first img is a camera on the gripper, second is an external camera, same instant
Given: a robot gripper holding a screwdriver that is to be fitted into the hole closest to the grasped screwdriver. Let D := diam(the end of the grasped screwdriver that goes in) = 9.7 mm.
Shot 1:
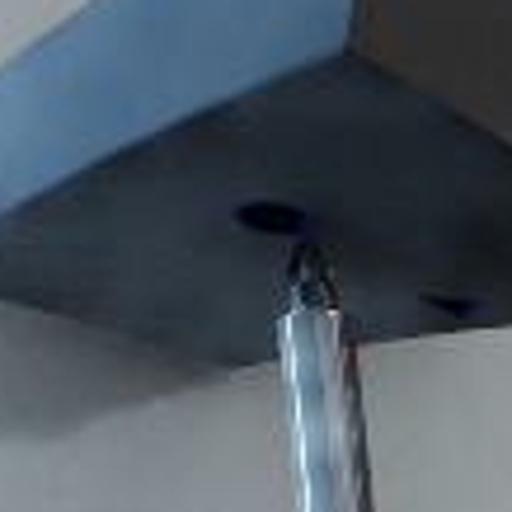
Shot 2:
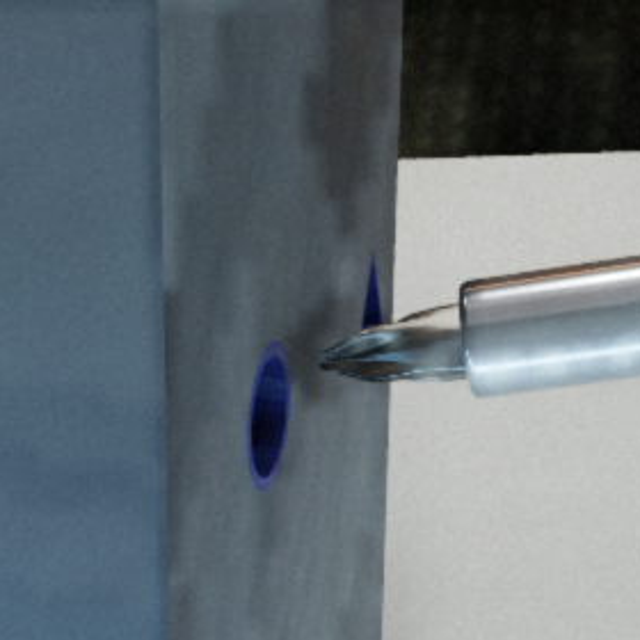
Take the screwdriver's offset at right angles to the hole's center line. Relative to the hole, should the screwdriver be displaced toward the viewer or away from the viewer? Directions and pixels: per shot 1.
Away from the viewer

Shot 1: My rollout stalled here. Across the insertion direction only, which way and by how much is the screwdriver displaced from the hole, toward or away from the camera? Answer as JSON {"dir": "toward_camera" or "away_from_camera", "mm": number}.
{"dir": "toward_camera", "mm": 2.6}

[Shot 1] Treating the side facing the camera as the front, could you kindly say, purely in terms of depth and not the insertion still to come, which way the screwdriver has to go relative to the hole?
Toward the back

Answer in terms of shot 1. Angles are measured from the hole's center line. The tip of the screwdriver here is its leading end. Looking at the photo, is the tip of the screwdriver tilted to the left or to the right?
To the left.

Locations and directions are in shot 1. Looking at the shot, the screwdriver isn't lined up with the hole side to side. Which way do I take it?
Left

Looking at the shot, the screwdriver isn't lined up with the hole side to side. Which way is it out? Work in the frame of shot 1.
Right

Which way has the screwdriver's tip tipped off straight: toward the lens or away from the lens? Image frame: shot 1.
Away from the lens, by 3°.
